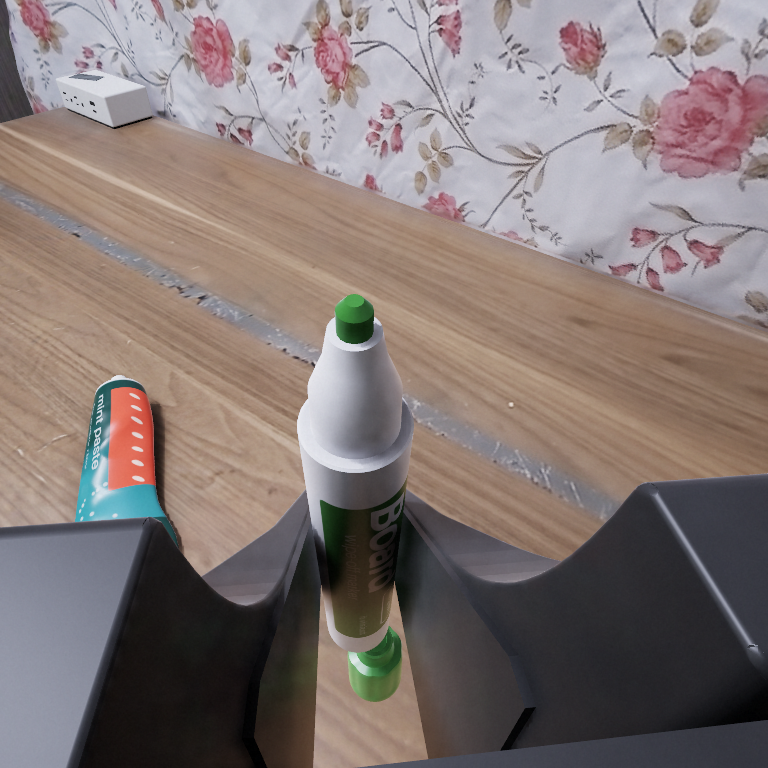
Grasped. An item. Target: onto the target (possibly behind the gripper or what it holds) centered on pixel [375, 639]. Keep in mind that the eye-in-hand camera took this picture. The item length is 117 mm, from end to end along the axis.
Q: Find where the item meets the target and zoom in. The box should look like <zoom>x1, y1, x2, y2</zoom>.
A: <zoom>270, 520, 450, 700</zoom>
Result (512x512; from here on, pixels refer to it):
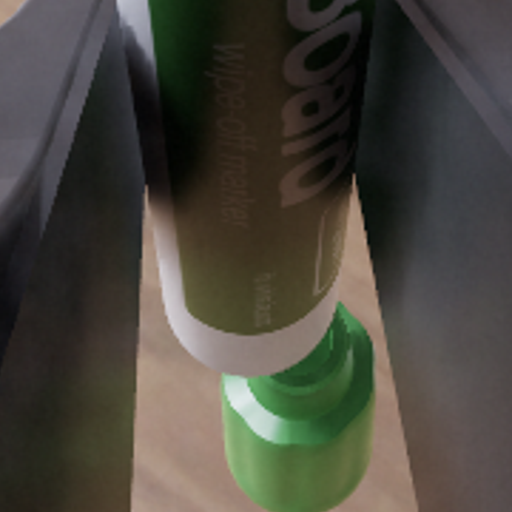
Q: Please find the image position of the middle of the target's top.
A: (299, 339)
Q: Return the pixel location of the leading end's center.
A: (251, 285)
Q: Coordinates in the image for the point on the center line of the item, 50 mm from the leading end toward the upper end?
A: (248, 65)
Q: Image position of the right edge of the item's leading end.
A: (338, 282)
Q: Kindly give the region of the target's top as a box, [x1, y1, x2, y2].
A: [248, 289, 349, 392]
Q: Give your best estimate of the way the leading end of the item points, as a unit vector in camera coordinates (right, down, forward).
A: [-0.03, 0.65, 0.76]
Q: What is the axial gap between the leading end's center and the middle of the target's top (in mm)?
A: 14 mm
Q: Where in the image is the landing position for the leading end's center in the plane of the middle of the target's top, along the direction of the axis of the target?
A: (254, 342)
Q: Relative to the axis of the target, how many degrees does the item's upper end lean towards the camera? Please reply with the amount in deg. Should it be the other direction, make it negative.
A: 6
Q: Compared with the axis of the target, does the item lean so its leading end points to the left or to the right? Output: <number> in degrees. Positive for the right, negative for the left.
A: -1
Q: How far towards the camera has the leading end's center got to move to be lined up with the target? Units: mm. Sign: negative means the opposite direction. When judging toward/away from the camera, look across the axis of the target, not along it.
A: 0
